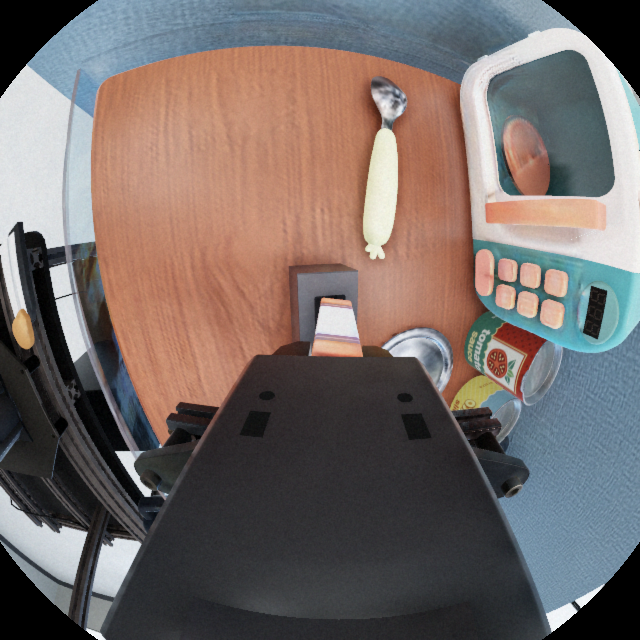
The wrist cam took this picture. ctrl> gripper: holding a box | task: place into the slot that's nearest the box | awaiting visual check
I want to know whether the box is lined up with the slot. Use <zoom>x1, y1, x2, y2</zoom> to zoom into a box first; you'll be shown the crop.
<zoom>260, 250, 390, 380</zoom>
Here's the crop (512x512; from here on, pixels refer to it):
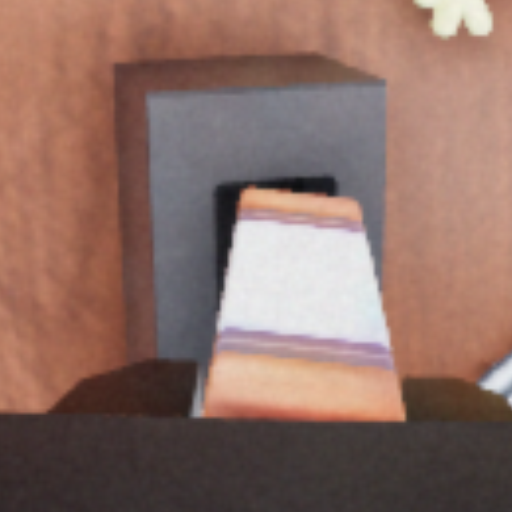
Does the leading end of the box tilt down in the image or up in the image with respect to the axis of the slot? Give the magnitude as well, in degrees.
0 degrees
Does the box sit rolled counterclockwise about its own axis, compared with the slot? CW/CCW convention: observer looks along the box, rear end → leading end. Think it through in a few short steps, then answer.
Across its leading end, its midline runs from (226,339) to (337,351)
Matched to the slot, that would run from (225,345) to (338,345)
So it's rolled about 7° clockwise
Final answer: No
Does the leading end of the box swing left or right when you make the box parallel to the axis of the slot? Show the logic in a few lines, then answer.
Leading end at (282,345)
20 mm back along its center line: (280,403)
If it were straight, that would be at (323,401)
The difference has a component of 41.7 px left
At about 7.23 px/mm, that's 41.7 / 7.23 = 5.8 mm
Its rear end leans asin(5.8 / 20) = 17° that way, so its leading end points right
Final answer: Left
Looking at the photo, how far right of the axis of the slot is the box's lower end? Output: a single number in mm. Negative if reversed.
-0.4
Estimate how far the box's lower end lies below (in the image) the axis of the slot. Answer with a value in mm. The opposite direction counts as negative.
-0.3
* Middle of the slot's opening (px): (277,336)
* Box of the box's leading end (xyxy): [211, 184, 359, 487]
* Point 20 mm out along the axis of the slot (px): (317,390)
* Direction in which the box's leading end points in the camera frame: [0.05, -0.33, 0.94]
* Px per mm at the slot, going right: 6.3
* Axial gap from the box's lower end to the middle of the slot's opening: 4.1 mm
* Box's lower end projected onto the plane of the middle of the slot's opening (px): (274,335)
